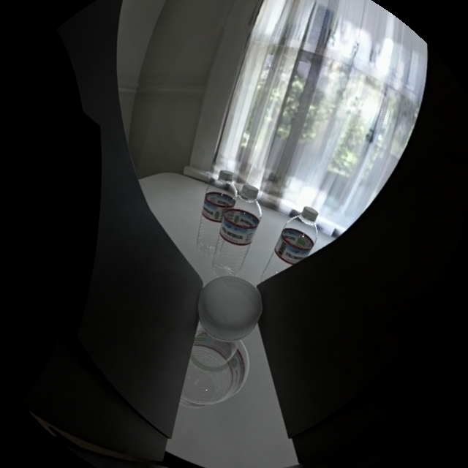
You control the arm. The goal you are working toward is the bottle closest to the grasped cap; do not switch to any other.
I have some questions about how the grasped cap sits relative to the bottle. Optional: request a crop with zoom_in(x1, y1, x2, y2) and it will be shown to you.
zoom_in(150, 260, 270, 380)
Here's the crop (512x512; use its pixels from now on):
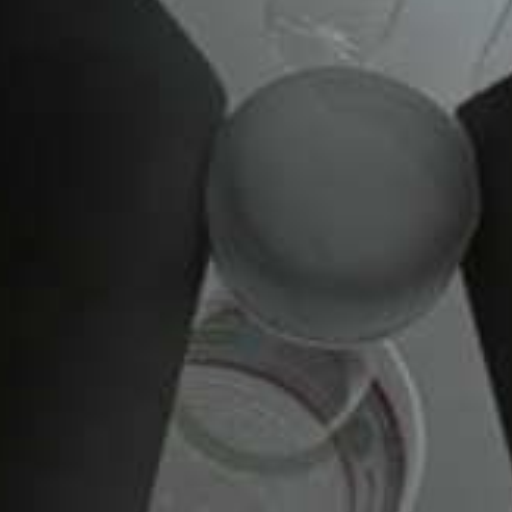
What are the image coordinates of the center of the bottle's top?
(265, 374)
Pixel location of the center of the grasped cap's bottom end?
(335, 231)
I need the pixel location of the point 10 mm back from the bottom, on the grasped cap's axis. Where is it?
(342, 191)
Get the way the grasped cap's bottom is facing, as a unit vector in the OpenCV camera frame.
[-0.10, 0.76, 0.64]
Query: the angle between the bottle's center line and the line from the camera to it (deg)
23 deg
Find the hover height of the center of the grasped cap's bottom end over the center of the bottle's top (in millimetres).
29.9 mm
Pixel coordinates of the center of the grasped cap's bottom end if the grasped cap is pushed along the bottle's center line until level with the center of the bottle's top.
(287, 333)
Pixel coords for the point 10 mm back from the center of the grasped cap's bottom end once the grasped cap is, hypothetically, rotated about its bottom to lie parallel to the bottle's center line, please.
(357, 183)
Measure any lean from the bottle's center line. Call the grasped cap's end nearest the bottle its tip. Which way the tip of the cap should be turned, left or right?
It should be turned to the left.
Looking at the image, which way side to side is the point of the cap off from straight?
Right
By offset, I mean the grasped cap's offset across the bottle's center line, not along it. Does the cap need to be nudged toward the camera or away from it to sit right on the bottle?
Toward it
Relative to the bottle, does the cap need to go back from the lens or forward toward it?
Forward toward the lens, 7.4 mm.
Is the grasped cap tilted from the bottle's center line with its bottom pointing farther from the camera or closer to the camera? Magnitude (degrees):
Farther, 9 deg
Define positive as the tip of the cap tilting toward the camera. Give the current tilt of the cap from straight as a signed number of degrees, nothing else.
-9
